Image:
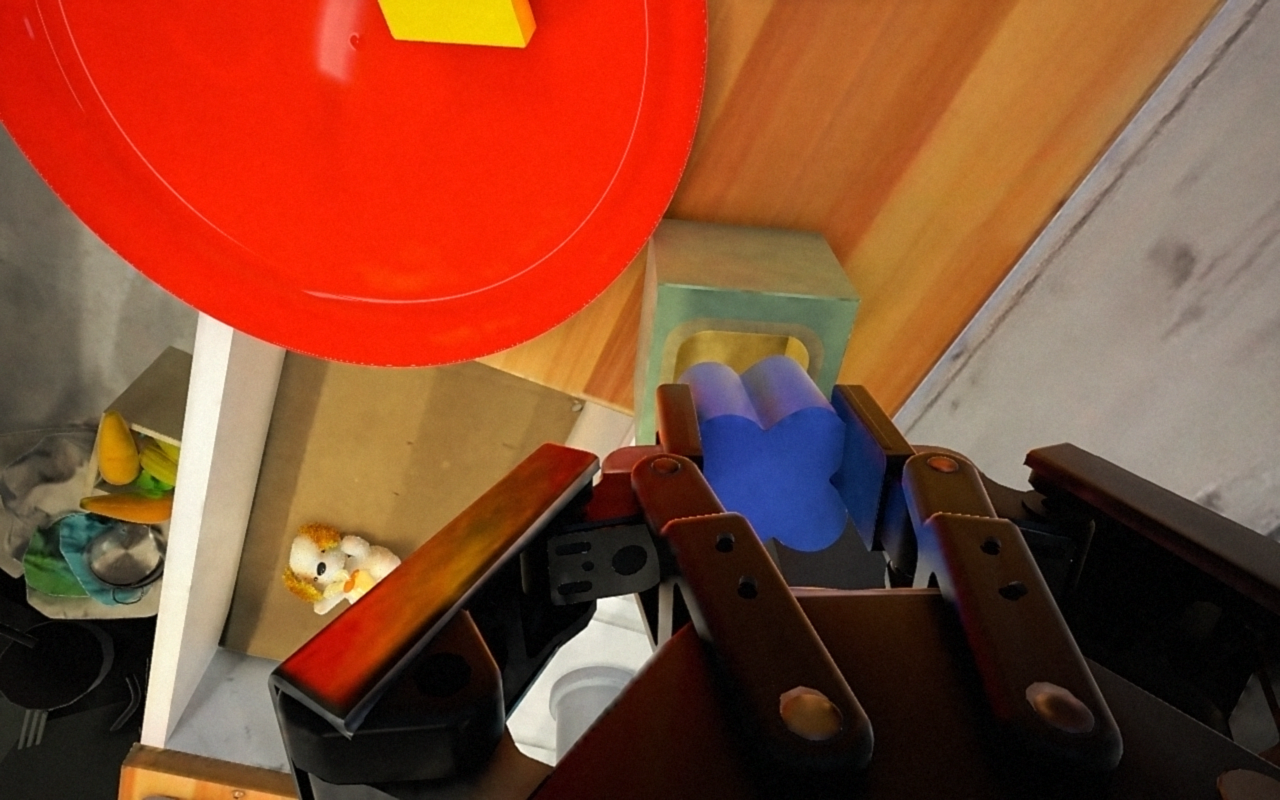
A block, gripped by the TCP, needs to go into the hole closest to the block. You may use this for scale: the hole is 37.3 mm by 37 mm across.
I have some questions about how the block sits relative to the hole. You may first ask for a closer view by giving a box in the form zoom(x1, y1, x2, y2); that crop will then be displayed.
zoom(560, 270, 900, 610)
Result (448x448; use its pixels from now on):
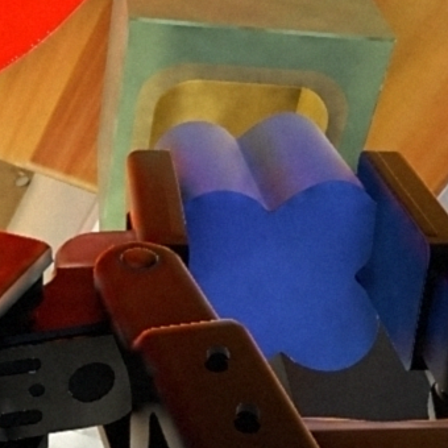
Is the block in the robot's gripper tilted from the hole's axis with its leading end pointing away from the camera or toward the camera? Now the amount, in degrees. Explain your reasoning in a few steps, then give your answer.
If it were straight, the block would be seen about 37° from end-on
It's seen about 23° from end-on
Its tail end leans 37 - 23 = 14° toward the camera, so its leading end points away from the camera
Final answer: 14 degrees away
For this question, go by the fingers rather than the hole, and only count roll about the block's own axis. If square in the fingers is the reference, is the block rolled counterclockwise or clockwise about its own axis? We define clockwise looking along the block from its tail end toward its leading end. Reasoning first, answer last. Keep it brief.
Across its leading end, its midline runs from [155, 205] to [326, 191]
Square in the fingers, that would run from [155, 198] to [325, 198]
So it's rolled about 5° counterclockwise
Final answer: Counterclockwise
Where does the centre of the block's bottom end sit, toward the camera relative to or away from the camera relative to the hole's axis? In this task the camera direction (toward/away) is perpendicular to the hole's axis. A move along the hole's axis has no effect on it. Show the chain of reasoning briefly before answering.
Leading end at [240, 198], hole at [232, 158]
Gap along the axis ≈ 11.6 mm
Pushed straight in, it lands at [233, 167]
Its miss has a component of 8.5 px away from the camera
Scale that way ≈ 3.8 px/mm
Offset = 8.5 / 3.8 = 2.2 mm
Final answer: Away
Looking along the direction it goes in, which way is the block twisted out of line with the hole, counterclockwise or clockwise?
It's twisted 10° counterclockwise out of line.
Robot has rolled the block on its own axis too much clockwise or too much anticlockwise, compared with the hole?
anticlockwise
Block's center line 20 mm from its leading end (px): [256, 237]
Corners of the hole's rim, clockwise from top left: [158, 75], [336, 89], [298, 232], [137, 221]
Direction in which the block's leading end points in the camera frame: [-0.02, -0.34, 0.94]
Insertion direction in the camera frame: [-0.02, -0.56, 0.83]
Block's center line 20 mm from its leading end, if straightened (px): [254, 260]
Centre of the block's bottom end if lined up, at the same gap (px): [239, 189]
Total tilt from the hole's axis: 14 degrees
